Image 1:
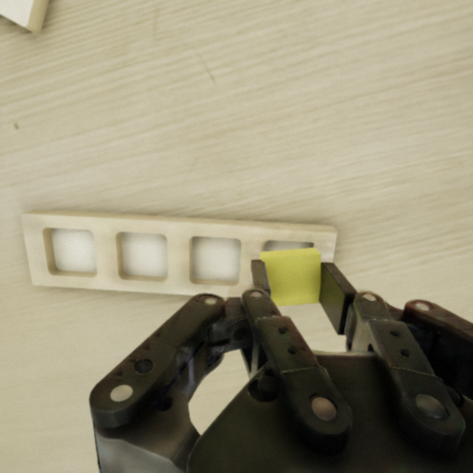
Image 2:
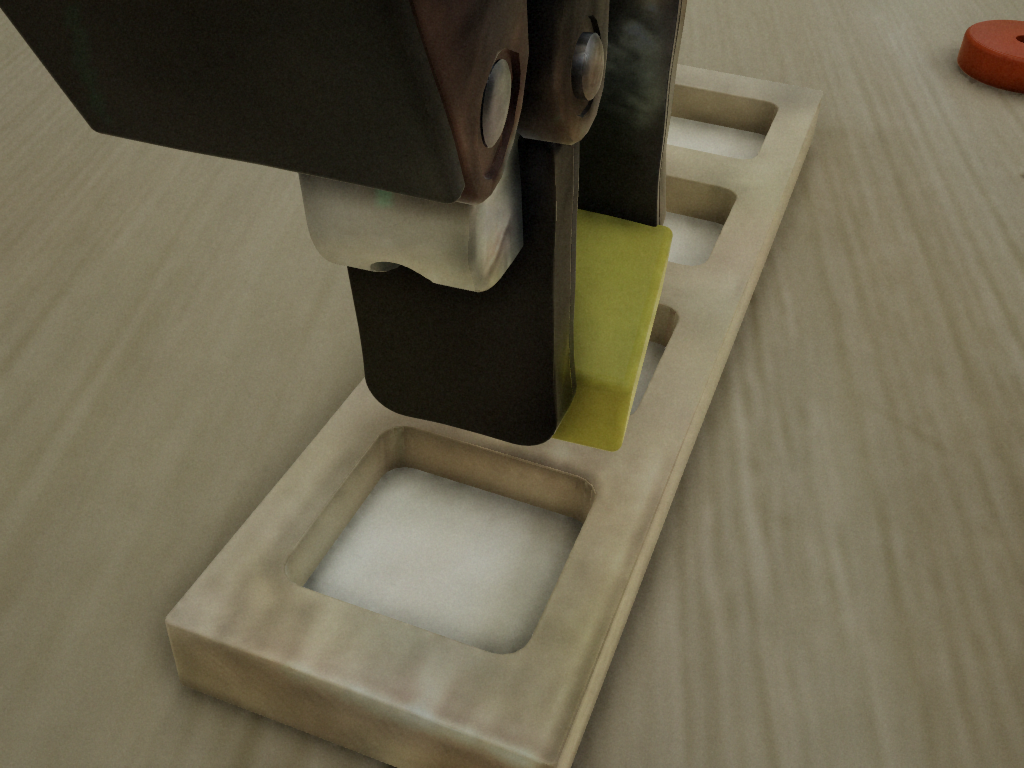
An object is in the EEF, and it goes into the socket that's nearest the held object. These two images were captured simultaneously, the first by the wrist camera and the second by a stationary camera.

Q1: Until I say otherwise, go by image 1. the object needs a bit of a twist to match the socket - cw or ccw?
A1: cw
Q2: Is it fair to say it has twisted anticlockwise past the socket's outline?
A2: Yes
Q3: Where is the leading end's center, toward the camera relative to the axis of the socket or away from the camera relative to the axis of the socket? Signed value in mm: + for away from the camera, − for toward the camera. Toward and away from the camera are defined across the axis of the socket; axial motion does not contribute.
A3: -9.9
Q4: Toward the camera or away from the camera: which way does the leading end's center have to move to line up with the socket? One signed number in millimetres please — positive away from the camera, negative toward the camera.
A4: 9.9
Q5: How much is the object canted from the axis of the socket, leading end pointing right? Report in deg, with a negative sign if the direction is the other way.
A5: -4.5
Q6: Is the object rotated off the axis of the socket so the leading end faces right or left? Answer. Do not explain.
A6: left
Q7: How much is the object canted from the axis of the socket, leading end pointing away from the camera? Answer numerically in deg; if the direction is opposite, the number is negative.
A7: 1.3
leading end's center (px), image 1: [288, 273]
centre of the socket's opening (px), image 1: [288, 266]
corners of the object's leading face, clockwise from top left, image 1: [259, 251], [315, 247], [315, 294], [262, 299]
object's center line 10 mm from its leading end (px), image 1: [291, 280]
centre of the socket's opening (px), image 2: [447, 526]
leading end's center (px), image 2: [526, 342]
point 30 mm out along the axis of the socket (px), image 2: [447, 362]
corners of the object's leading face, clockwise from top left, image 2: [451, 248], [661, 292], [619, 458], [371, 400]
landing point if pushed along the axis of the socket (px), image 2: [516, 522]
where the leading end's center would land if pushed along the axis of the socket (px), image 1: [282, 253]
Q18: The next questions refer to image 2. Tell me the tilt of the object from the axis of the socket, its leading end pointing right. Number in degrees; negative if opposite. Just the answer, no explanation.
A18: -1.3
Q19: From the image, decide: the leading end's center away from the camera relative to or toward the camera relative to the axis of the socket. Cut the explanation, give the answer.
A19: away
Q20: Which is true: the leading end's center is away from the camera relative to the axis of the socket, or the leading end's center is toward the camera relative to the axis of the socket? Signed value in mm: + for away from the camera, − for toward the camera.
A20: 1.2
